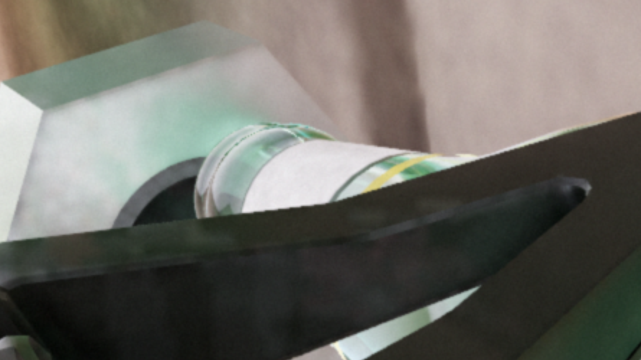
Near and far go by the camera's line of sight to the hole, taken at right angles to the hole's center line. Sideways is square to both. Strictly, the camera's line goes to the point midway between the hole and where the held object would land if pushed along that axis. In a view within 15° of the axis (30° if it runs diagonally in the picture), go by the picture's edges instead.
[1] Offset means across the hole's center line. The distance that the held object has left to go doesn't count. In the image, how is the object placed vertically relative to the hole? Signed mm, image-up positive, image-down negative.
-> +15.5 mm

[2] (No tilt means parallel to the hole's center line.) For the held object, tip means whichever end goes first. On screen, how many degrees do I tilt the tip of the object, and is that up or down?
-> 2°, up

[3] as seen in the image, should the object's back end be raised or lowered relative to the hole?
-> it should be lowered.

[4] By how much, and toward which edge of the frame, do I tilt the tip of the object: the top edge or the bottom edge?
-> 2° toward the top edge

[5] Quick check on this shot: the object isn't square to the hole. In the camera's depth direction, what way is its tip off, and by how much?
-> Away from the camera, 5°
